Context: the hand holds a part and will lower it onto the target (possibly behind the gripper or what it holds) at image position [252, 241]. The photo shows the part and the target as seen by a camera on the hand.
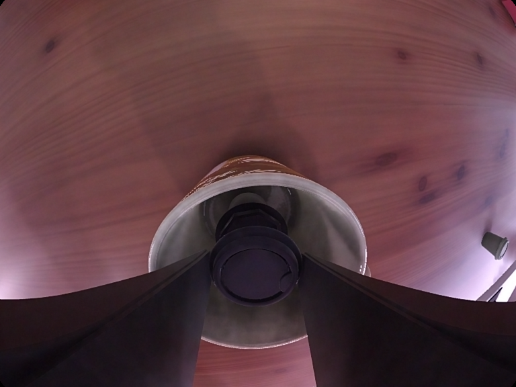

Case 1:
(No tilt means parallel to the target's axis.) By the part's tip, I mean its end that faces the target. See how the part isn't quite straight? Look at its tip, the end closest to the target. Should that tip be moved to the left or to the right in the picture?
Left

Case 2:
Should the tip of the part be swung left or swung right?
It should be swung left.

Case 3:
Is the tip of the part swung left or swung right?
It's swung right.
